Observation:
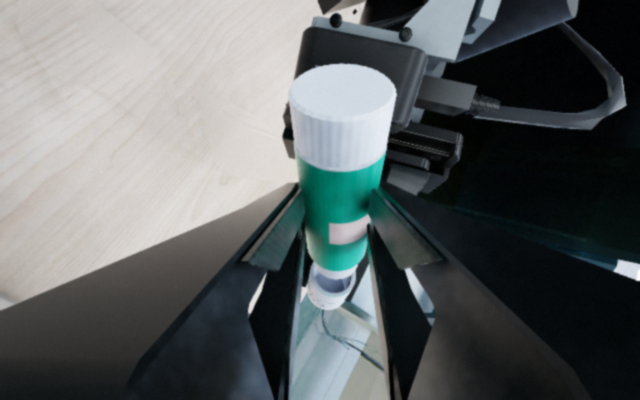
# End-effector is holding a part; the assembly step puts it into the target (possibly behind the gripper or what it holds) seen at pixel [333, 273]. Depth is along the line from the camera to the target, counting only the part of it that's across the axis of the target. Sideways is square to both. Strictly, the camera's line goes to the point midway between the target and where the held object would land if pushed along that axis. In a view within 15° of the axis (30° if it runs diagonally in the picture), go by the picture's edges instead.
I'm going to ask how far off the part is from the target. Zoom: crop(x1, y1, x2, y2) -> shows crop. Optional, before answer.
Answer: crop(190, 100, 430, 340)
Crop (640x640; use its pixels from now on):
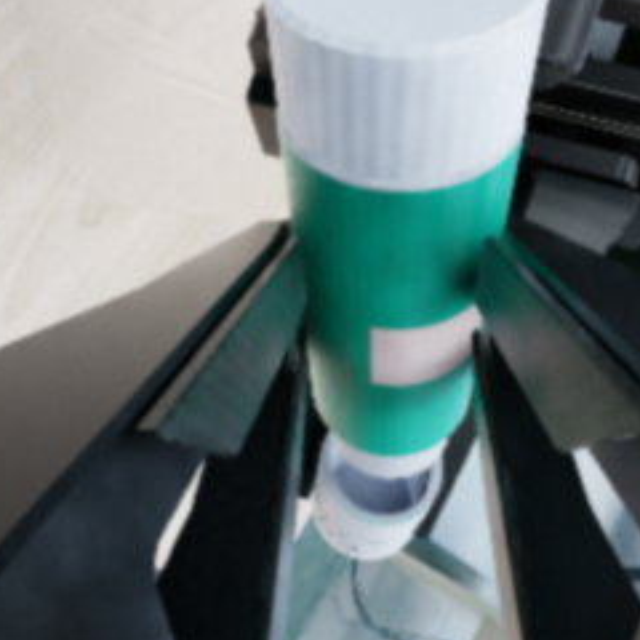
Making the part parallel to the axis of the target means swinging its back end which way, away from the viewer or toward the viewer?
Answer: toward
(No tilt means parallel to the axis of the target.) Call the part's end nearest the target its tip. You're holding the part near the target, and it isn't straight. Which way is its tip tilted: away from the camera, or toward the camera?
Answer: toward
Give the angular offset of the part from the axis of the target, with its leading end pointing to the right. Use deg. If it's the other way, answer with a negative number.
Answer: 8
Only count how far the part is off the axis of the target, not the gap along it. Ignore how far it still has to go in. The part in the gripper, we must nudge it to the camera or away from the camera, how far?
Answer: Away from the camera, 3.6 mm.
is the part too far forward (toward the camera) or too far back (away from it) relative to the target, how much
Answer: too far forward, 3.6 mm
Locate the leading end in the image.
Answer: (389, 421)
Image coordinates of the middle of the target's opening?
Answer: (382, 461)
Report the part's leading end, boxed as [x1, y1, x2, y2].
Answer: [330, 370, 449, 477]
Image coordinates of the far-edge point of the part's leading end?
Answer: (408, 372)
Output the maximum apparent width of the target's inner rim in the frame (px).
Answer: 108 px
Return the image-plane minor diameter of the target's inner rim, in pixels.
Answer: 101 px
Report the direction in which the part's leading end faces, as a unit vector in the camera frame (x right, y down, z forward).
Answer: [0.03, 0.63, 0.78]
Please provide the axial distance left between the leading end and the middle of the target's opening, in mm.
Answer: 27.3 mm
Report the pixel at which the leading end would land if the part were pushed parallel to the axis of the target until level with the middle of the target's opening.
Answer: (370, 475)
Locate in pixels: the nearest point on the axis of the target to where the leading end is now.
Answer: (404, 405)
